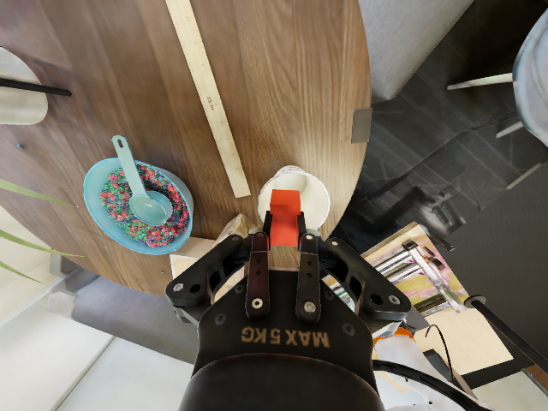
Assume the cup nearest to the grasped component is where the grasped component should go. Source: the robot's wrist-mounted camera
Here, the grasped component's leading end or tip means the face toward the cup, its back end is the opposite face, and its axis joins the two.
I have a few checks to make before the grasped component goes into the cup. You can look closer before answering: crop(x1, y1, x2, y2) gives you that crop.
crop(220, 110, 370, 260)
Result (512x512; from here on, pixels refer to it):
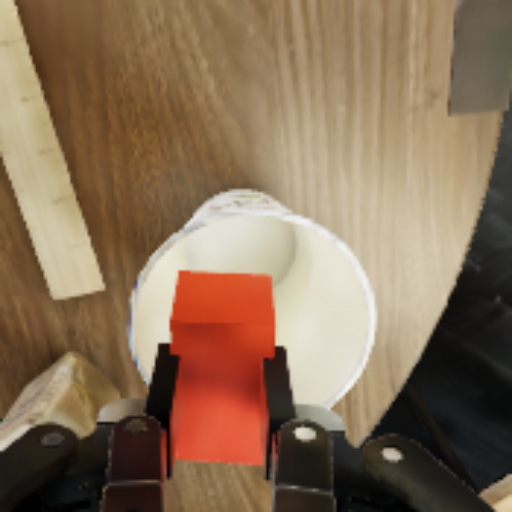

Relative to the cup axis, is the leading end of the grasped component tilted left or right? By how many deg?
2 deg right

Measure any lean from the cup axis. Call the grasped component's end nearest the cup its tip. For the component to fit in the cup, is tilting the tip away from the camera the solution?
Yes

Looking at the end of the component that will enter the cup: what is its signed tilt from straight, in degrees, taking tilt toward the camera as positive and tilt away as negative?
11°

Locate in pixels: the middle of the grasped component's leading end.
[223, 343]

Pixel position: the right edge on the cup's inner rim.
[370, 324]

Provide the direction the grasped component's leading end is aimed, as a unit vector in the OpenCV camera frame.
[0.07, -0.57, 0.82]

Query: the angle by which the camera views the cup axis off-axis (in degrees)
24
